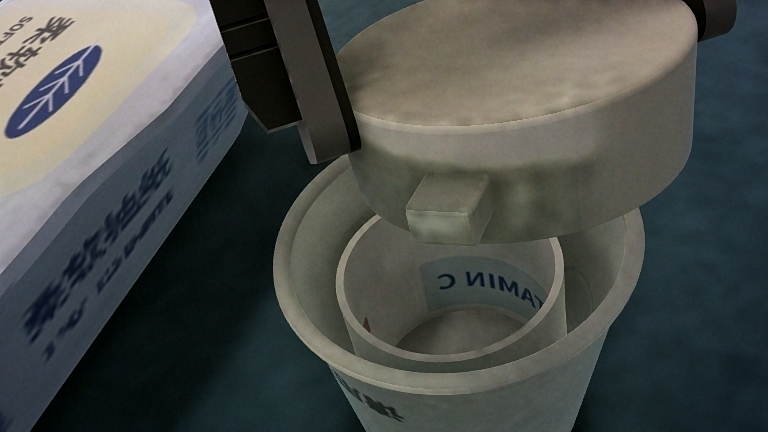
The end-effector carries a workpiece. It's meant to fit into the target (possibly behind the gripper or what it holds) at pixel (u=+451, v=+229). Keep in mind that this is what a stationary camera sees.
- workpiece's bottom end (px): (517, 147)
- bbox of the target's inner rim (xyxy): [285, 122, 626, 370]
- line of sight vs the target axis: 44.5°
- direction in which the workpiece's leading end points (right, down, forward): [0.20, 0.82, 0.53]

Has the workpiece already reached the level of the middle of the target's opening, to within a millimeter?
no
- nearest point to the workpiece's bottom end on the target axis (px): (431, 114)
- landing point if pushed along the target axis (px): (526, 265)
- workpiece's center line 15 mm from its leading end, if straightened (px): (510, 71)

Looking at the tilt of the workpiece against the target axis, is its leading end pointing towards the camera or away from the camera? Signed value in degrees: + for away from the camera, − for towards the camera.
-11.5

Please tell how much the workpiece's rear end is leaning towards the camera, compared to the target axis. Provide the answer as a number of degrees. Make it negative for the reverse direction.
-11.5

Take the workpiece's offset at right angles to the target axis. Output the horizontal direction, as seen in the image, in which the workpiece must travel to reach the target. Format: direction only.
left

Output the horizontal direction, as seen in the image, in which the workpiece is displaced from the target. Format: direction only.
right

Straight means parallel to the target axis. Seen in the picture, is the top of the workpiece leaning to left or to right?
left

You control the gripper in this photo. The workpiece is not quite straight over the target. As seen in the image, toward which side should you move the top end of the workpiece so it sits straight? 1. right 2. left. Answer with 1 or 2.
1

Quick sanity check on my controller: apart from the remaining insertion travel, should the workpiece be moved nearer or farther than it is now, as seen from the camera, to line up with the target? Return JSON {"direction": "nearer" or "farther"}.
{"direction": "farther"}

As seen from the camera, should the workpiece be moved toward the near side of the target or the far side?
far
